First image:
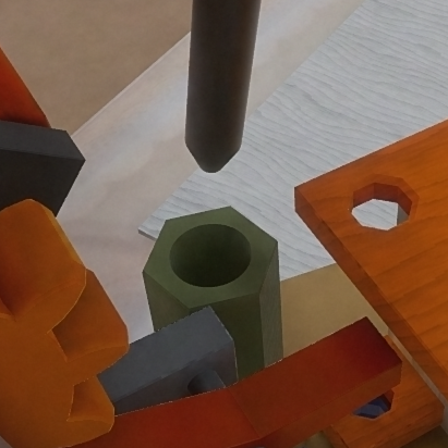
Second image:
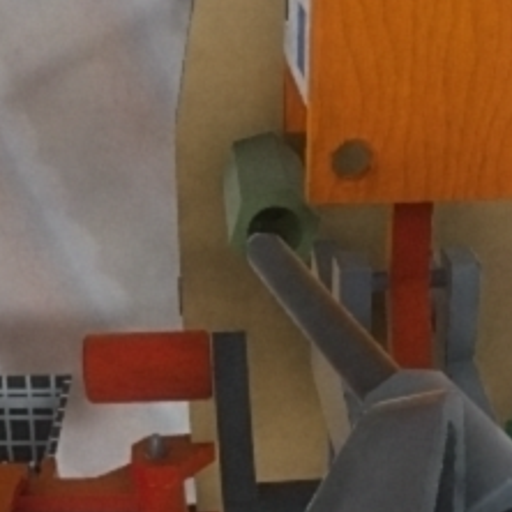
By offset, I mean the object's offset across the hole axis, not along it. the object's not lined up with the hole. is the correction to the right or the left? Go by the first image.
to the left
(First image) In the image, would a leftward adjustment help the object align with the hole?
Yes
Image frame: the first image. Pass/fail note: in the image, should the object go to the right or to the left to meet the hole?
To the left
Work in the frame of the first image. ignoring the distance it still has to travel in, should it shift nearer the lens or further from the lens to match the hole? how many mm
nearer the lens, 7 mm
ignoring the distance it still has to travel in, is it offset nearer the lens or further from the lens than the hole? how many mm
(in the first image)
further from the lens, 7 mm
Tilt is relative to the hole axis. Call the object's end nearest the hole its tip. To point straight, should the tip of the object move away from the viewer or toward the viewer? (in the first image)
toward
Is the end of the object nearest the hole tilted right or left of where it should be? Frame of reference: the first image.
left
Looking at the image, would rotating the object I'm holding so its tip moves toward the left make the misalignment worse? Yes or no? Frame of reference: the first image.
Yes
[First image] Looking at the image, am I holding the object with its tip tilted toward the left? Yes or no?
Yes
